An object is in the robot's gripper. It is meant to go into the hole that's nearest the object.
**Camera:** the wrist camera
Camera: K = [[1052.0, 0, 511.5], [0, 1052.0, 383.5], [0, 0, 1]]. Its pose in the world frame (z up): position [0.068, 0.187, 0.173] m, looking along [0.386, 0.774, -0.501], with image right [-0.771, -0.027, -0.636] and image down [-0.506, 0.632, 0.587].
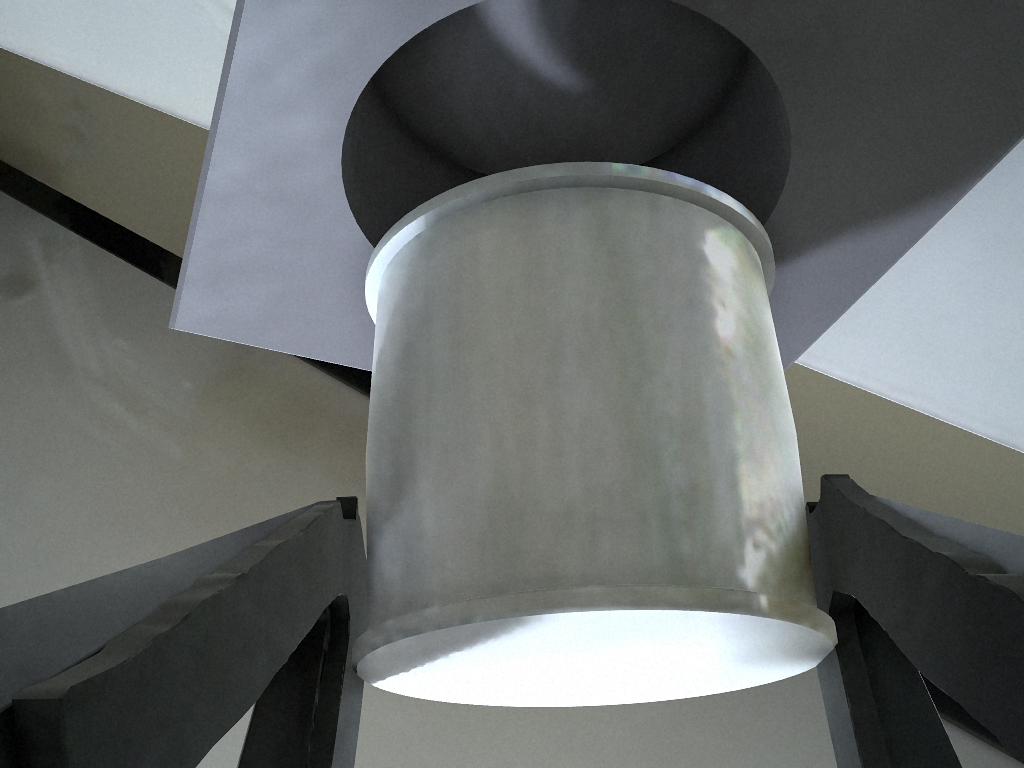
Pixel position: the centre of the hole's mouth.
(565, 182)
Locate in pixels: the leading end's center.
(568, 285)
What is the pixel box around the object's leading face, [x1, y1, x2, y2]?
[366, 159, 771, 374]
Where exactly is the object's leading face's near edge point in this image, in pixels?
(560, 159)
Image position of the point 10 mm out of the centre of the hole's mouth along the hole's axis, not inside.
(568, 243)
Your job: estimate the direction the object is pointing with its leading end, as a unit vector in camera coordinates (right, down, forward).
[-0.03, -0.90, 0.44]
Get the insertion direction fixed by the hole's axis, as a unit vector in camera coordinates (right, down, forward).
[-0.01, -0.82, 0.58]
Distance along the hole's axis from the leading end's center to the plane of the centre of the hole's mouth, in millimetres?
9 mm
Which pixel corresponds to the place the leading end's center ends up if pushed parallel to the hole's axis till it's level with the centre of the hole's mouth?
(565, 230)
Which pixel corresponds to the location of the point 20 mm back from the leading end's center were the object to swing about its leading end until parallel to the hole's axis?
(576, 424)
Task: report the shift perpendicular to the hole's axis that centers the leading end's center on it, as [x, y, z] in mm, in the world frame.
[0.1, -8.4, 0.8]
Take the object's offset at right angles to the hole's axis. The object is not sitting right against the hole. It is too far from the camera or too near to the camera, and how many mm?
Too far from the camera, by 8 mm.
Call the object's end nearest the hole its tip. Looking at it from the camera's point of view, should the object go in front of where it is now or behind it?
front
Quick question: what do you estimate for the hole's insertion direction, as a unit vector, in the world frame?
[0.65, -0.07, -0.76]
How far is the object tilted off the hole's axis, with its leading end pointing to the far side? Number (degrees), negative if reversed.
-9.3
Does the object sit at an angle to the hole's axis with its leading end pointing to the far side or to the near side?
near side
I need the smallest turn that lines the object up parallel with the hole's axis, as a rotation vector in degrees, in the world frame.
[7, 1, 6]
